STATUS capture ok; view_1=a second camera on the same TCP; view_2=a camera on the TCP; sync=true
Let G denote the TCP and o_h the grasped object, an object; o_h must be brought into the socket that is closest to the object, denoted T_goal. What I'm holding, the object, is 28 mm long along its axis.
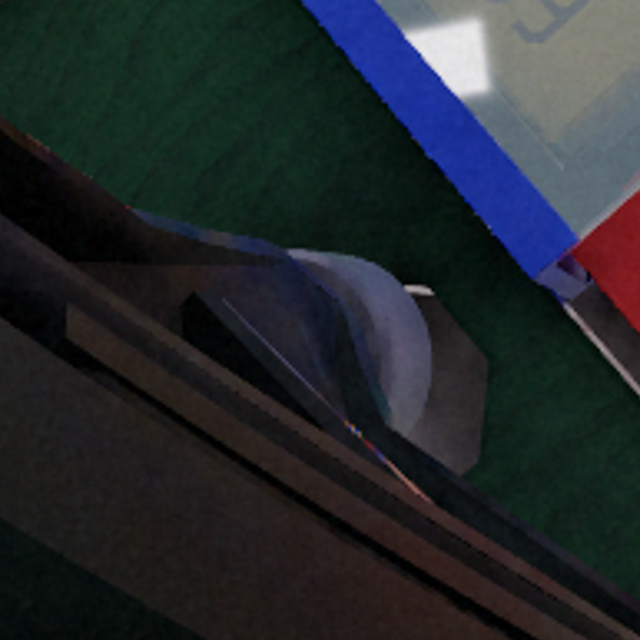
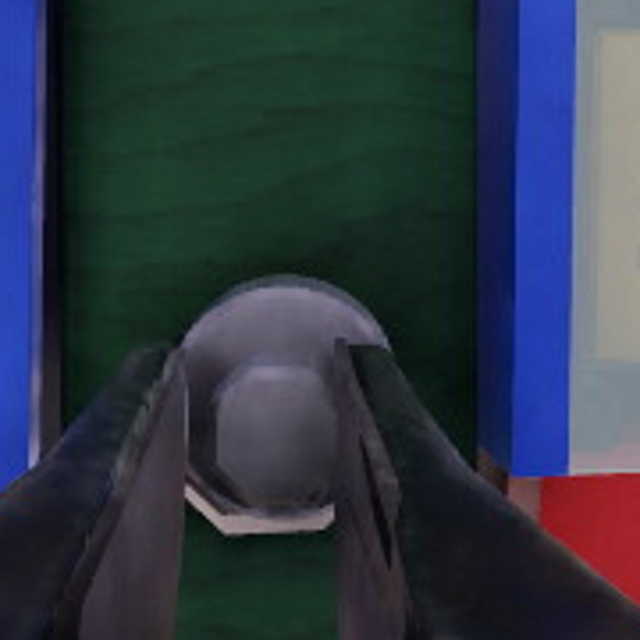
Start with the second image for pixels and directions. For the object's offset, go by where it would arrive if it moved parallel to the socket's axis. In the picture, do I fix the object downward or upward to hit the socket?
Fix it downward in the picture.
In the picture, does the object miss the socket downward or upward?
It misses upward in the picture.
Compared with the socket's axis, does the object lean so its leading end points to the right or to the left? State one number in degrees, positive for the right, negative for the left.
8
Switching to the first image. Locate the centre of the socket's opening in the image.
(365, 401)
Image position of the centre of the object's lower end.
(335, 362)
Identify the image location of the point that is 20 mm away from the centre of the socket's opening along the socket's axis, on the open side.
(304, 391)
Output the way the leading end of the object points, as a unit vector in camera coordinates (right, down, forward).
[0.47, 0.23, 0.85]
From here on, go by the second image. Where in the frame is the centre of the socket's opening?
(274, 417)
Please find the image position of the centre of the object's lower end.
(286, 383)
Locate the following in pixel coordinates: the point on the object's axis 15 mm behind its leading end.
(282, 411)
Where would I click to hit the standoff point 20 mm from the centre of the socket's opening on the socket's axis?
(295, 458)
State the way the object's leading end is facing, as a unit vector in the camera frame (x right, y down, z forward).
[0.00, -0.05, 1.00]
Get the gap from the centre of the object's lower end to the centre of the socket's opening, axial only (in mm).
4
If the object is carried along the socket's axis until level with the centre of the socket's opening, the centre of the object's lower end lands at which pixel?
(281, 376)
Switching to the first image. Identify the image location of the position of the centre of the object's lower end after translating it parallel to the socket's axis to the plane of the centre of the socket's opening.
(347, 365)
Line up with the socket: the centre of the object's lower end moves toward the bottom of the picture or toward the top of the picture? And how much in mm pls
4 mm down
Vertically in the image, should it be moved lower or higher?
Lower
